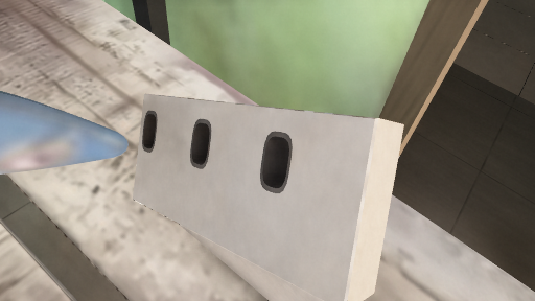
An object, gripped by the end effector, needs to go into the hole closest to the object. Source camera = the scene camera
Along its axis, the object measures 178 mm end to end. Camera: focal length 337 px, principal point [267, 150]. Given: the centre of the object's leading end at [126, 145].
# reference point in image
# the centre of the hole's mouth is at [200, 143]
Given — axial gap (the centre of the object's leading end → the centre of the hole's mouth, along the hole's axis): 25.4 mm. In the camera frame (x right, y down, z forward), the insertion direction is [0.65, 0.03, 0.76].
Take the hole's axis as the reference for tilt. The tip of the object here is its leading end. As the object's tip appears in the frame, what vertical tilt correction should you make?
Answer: Tip tilted up
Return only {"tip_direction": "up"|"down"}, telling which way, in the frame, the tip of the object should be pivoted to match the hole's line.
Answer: {"tip_direction": "up"}
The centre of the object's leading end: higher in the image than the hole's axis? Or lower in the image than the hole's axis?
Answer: lower
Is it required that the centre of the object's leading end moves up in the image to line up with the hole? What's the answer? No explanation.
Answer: yes
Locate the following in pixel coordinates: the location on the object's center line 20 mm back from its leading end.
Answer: [46, 137]
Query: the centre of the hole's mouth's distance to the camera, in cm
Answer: 11.6 cm
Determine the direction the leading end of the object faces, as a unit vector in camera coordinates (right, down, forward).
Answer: [0.63, 0.08, 0.77]
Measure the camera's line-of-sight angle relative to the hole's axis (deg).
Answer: 52 degrees
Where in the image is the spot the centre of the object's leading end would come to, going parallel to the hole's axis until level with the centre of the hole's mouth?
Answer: [199, 148]
